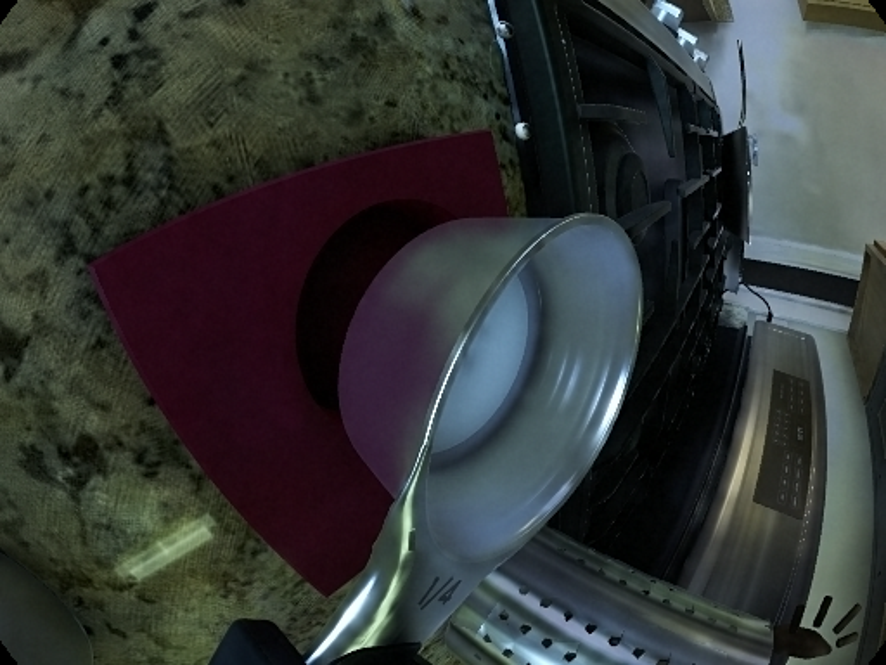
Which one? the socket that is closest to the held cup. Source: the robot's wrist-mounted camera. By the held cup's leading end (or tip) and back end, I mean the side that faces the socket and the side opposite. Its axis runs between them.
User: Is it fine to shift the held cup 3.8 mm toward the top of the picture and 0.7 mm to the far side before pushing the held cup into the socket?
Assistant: Not yet. Tilt the held cup's back end 5 degrees toward the top of the picture, pivoting on its leading end. Then make that move, and push it straight in.
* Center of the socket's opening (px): (412, 323)
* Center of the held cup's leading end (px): (458, 356)
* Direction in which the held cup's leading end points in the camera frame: [-0.65, -0.28, 0.70]
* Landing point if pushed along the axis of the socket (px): (404, 338)
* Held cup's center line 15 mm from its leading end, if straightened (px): (519, 377)
